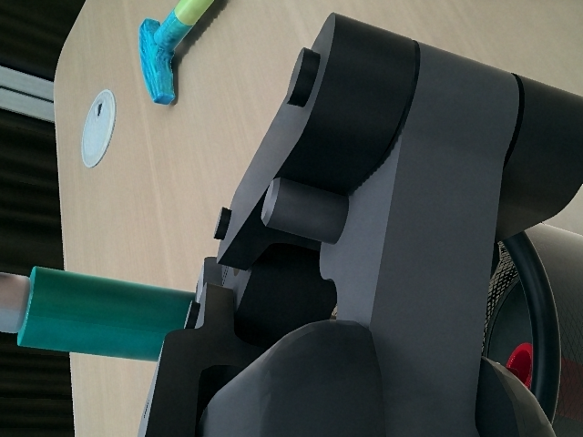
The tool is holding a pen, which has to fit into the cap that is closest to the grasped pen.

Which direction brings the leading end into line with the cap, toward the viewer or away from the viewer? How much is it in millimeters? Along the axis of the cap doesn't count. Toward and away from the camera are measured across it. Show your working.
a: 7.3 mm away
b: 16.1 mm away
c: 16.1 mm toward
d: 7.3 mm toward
Leading end at [517, 375], cap at [518, 370]
Gap along the axis ≈ 3.5 mm
Pushed straight in, it lands at [528, 379]
Its miss has a component of 12.5 px toward the viewer
Scale that way ≈ 1.71 px/mm
Offset = 12.5 / 1.71 = 7.3 mm
So: a
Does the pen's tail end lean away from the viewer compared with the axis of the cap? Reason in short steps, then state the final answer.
If it were straight, the pen would be seen about 64° from end-on
It's seen about 46° from end-on
Its tail end leans 64 - 46 = 18° toward the viewer, so its leading end points away from the viewer
So: No
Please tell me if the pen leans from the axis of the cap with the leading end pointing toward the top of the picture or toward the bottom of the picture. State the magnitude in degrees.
Up, 9 degrees
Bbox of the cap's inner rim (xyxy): [506, 349, 530, 392]
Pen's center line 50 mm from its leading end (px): [361, 353]
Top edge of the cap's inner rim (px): [524, 349]
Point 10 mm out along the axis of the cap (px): [486, 359]
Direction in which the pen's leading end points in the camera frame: [0.89, 0.20, 0.40]
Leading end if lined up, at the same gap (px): [507, 366]
